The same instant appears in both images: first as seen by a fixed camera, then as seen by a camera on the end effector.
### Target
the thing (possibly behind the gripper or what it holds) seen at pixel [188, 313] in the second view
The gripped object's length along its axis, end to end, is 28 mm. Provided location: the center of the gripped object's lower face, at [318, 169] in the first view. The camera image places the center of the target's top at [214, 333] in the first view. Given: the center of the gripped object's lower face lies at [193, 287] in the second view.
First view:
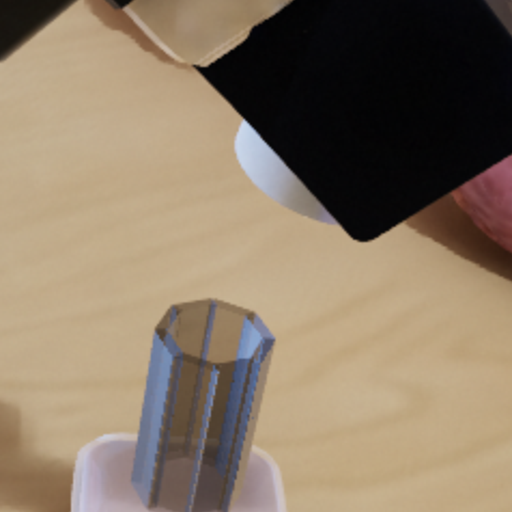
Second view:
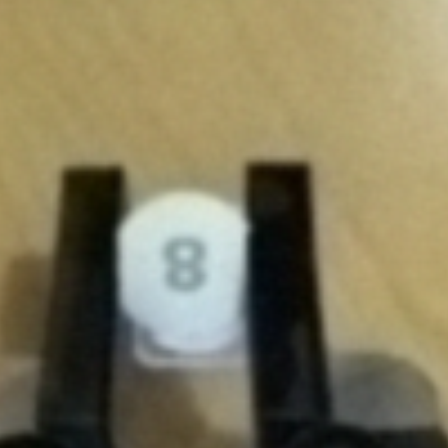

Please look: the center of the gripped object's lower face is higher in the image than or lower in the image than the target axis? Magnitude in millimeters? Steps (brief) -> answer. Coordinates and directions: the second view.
Leading end at [193, 287], target at [188, 313]
Gap along the axis ≈ 24.1 mm
Pushed straight on, it lands at [209, 269]
Its miss has a component of 44.6 px up in the image
Scale that way ≈ 6.37 px/mm
Offset = 44.6 / 6.37 = 7.0 mm
Answer: 7.0 mm higher
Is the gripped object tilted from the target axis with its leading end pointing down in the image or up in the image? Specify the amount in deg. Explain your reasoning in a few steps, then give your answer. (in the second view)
Leading end at [193, 287]
20 mm back along its center line: [187, 271]
If it were straight, that would be at [176, 307]
The difference has a component of 35.5 px up in the image
At about 8.34 px/mm, that's 35.5 / 8.34 = 4.3 mm
Its back end leans asin(4.3 / 20) = 12° that way, so its leading end points down in the image
Answer: 12 deg down
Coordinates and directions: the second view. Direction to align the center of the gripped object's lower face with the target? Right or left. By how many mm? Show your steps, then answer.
Leading end at [193, 287], target at [188, 313]
Gap along the axis ≈ 24.1 mm
Pushed straight on, it lands at [209, 269]
Its miss has a component of 21.4 px right
Scale that way ≈ 6.53 px/mm
Offset = 21.4 / 6.53 = 3.3 mm
Answer: 3.3 mm left
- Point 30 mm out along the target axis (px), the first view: [257, 94]
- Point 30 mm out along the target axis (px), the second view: [163, 345]
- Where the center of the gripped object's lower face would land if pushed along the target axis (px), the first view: [277, 358]
